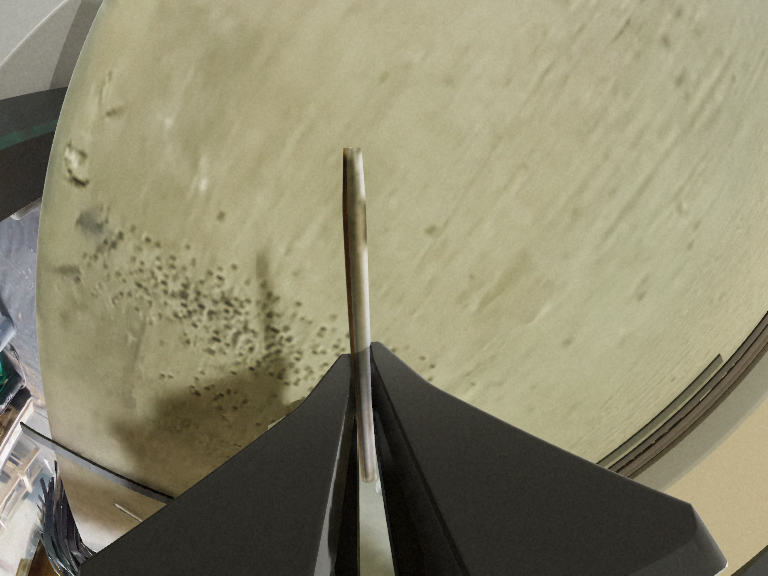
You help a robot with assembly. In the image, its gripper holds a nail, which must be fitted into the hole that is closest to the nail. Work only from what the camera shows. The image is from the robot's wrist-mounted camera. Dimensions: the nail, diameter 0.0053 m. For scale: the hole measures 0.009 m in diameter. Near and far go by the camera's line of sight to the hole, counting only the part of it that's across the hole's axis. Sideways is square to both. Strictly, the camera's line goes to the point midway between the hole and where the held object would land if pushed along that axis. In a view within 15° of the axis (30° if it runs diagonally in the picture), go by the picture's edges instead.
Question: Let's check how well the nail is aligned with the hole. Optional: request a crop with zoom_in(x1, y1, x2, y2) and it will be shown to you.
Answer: zoom_in(300, 410, 430, 540)
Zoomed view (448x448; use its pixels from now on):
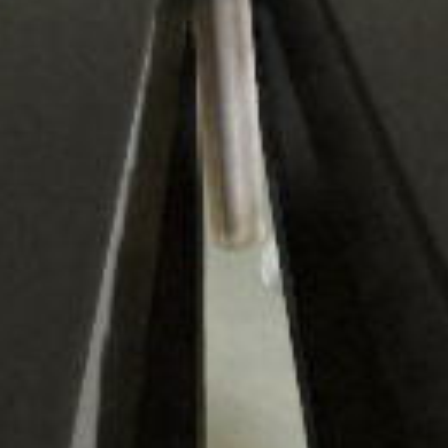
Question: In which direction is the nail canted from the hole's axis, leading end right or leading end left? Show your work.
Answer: Leading end at [236, 235]
20 mm back along its center line: [226, 96]
If it were straight, that would be at [172, 126]
The difference has a component of 62.6 px right
At about 12.25 px/mm, that's 62.6 / 12.25 = 5.1 mm
Its rear end leans asin(5.1 / 20) = 15° that way, so its leading end points left
=> Left
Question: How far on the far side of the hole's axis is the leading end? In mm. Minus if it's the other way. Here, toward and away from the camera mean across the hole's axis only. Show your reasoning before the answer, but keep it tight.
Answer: Leading end at [236, 235], hole at [304, 261]
Gap along the axis ≈ 13.8 mm
Pushed straight in, it lands at [272, 294]
Its miss has a component of 14.3 px to the near side
Scale that way ≈ 8.42 px/mm
Offset = 14.3 / 8.42 = 1.7 mm
=> -1.7
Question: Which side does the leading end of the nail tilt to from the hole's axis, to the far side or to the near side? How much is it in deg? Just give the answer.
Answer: Near side, 2°
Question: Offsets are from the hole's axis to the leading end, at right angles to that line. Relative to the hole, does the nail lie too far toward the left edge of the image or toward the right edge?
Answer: It lies too far toward the left edge.
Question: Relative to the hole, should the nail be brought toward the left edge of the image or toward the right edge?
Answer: It should be brought toward the right edge.
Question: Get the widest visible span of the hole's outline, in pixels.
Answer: 90 px
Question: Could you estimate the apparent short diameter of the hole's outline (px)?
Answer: 75 px
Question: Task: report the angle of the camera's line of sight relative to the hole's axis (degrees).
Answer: 29°
